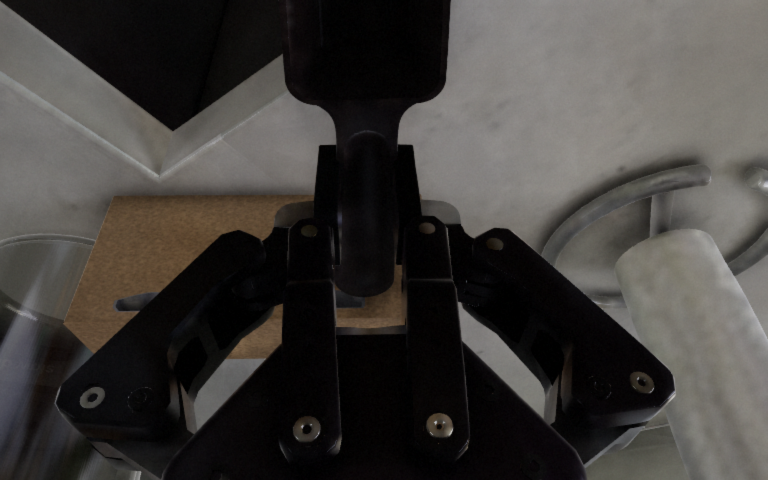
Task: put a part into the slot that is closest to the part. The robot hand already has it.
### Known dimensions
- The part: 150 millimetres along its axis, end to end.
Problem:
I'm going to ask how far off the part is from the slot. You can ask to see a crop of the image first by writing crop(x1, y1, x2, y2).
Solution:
crop(190, 100, 470, 380)
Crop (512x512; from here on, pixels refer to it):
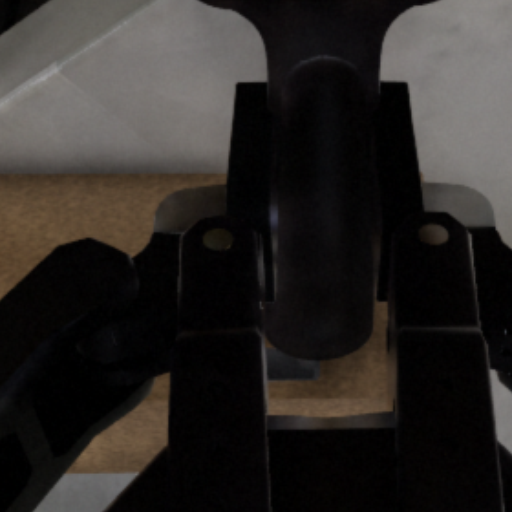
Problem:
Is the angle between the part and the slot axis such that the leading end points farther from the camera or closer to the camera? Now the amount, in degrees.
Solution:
8° closer
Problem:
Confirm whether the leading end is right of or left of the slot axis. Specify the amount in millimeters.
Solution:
15.1 mm right
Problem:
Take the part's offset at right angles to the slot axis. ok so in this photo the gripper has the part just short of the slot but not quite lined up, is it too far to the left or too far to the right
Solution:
too far to the right
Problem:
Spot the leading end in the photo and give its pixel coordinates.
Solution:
(318,356)
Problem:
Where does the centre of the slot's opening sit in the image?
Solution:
(255,364)
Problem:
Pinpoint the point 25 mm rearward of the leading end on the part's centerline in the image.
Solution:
(317,284)
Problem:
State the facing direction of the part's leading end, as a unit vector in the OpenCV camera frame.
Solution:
[-0.02, 0.71, 0.70]
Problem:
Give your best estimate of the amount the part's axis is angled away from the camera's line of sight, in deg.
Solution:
39
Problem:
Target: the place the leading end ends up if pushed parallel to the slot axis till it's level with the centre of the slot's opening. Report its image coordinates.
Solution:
(318,361)
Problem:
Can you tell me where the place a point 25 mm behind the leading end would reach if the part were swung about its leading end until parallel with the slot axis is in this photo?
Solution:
(317,297)
